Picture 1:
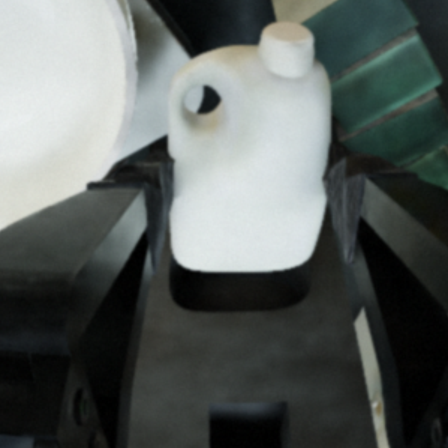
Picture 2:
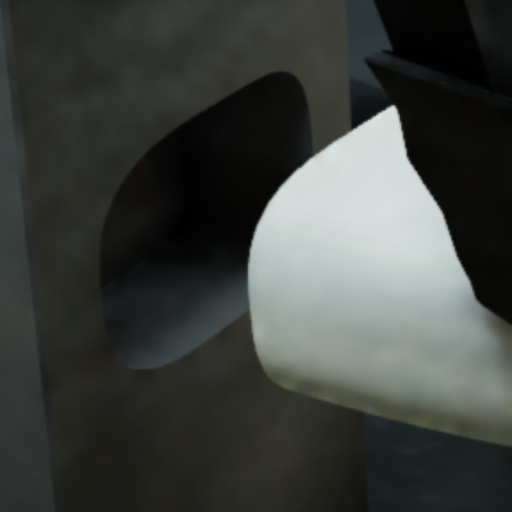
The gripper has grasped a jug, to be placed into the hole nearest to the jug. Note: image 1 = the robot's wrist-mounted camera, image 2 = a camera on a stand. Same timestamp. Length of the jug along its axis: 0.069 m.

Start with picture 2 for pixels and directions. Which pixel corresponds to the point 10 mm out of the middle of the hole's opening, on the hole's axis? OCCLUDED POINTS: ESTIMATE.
(282, 239)
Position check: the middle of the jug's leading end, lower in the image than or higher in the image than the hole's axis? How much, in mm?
higher, 1.6 mm
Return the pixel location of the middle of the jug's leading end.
(347, 241)
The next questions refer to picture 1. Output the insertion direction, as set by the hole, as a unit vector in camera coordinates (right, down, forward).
[-0.02, 0.75, 0.66]
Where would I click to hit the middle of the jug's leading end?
(242, 237)
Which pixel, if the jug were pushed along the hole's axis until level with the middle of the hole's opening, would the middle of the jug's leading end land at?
(239, 278)
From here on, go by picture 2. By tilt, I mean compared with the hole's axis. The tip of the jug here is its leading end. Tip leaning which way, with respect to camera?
Away from the camera.
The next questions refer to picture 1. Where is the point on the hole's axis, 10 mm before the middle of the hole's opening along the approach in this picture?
(241, 252)
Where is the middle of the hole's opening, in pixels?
(240, 273)
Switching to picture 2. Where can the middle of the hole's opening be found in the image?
(213, 222)
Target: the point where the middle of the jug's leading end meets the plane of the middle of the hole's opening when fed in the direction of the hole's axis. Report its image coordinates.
(213, 209)
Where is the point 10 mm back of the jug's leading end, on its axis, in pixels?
(423, 257)
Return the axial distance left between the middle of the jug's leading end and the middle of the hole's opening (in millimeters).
18.7 mm
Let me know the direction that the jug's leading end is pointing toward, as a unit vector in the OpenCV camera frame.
[-0.69, -0.13, 0.71]
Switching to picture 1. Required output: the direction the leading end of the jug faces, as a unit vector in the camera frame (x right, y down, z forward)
[-0.03, 0.72, 0.69]
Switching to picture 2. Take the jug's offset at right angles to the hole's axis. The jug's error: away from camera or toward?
Toward the camera.
